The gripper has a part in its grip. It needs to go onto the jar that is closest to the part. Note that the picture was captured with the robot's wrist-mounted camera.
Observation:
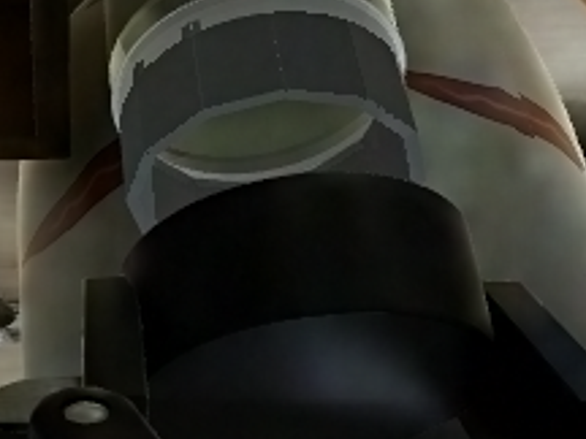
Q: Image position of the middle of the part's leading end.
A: [290, 269]
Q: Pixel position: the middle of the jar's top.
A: [276, 192]
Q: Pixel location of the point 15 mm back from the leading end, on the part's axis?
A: [306, 364]
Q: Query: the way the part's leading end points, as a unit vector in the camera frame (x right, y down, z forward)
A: [-0.03, -0.82, 0.57]
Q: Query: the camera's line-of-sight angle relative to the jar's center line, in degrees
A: 53
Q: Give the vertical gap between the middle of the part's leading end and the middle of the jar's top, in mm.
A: 12
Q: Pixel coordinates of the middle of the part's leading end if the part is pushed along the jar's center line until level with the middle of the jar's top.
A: [278, 202]
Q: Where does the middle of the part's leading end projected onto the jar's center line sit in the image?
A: [287, 259]
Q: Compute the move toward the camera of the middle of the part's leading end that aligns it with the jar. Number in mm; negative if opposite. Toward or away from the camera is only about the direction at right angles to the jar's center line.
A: 3
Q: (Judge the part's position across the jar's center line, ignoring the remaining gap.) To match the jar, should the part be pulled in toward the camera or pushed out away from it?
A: Pulled in
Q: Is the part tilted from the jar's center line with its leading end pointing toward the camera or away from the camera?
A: toward
